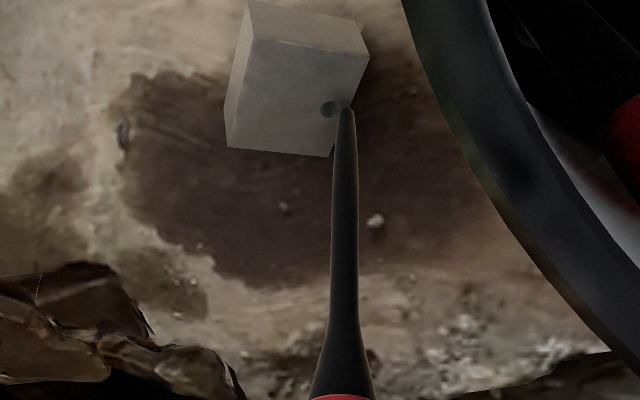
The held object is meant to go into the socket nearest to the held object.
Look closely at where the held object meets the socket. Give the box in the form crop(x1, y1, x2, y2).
crop(290, 90, 390, 190)
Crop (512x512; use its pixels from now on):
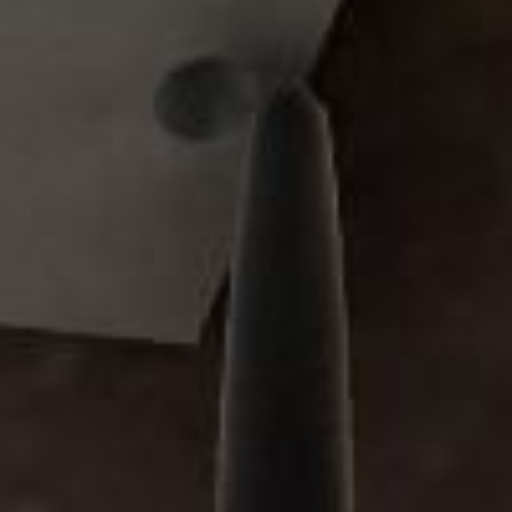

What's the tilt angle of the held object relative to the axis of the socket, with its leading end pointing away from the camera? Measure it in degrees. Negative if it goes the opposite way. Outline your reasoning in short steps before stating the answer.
If it were straight, the held object would be seen about 41° from end-on
It's seen about 29° from end-on
Its rear end leans 41 - 29 = 12° toward the camera, so its leading end points away from the camera
Answer: 12

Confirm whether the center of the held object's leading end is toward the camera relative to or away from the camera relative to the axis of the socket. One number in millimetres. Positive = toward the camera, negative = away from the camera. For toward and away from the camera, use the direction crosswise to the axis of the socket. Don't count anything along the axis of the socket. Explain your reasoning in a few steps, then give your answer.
Leading end at (289, 101), socket at (205, 100)
Gap along the axis ≈ 0.9 mm
Pushed straight in, it lands at (286, 94)
Its miss has a component of 20.6 px away from the camera
Scale that way ≈ 10.51 px/mm
Offset = 20.6 / 10.51 = 2.0 mm
Answer: -2.0

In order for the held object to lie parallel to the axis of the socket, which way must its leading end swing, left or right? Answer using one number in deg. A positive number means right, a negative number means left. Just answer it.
-10
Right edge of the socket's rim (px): (255, 82)
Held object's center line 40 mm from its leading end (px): (285, 423)
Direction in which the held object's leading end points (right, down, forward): [0.05, -0.63, 0.78]
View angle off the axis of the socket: 40°
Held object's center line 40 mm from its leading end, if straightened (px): (422, 495)
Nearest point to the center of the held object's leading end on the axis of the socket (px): (207, 107)
